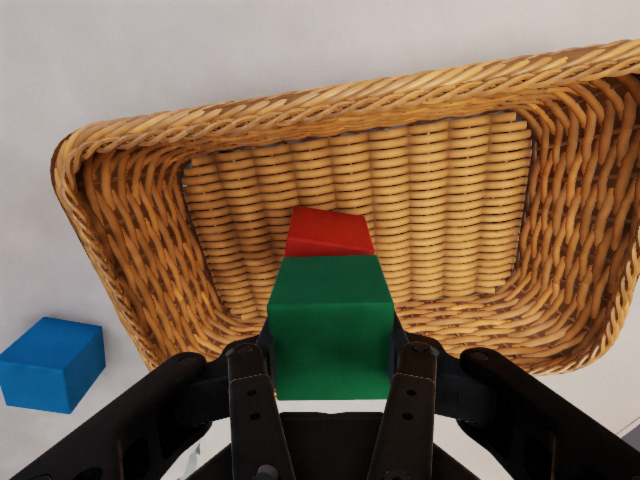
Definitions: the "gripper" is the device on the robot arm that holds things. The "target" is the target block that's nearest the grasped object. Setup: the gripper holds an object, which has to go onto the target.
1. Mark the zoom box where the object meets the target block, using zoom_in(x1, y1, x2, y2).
zoom_in(220, 160, 450, 390)
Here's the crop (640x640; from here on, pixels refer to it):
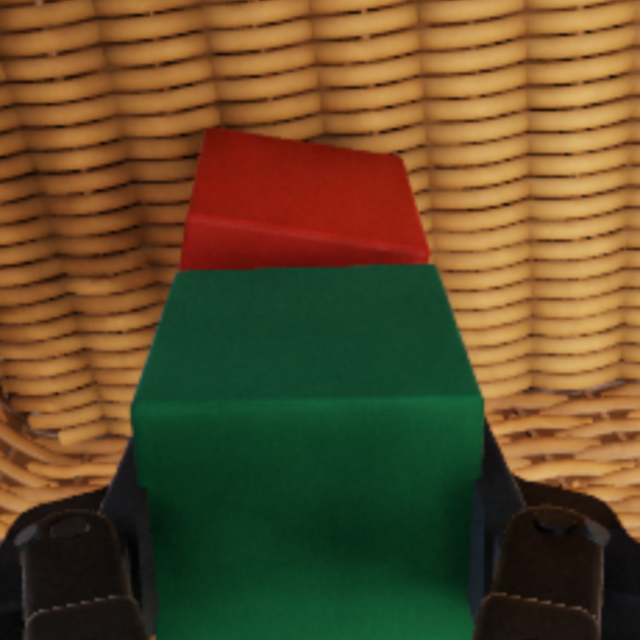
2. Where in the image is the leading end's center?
(309, 377)
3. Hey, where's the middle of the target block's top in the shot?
(289, 336)
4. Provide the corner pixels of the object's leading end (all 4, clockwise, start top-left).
(174, 268), (437, 260), (433, 477), (193, 482)
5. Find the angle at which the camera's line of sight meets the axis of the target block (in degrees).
34 degrees
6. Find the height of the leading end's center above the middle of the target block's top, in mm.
11.0 mm
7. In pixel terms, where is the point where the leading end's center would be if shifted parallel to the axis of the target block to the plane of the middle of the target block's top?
(307, 345)
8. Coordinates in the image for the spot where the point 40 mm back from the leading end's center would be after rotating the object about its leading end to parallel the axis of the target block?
(315, 527)
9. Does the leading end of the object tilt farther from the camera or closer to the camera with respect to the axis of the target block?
farther
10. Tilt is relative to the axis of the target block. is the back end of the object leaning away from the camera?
no
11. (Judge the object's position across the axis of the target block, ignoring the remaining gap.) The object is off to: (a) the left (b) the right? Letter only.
b
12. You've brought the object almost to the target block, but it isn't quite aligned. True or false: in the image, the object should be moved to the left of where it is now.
True
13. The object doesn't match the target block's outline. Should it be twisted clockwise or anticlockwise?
clockwise
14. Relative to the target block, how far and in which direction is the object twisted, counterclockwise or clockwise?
It's twisted 12° counterclockwise.
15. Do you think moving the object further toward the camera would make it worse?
No
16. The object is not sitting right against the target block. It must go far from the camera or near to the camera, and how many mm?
Near to the camera, by 2.4 mm.
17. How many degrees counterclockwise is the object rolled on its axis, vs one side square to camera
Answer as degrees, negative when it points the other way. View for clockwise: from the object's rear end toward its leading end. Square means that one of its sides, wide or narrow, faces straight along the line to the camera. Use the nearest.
1
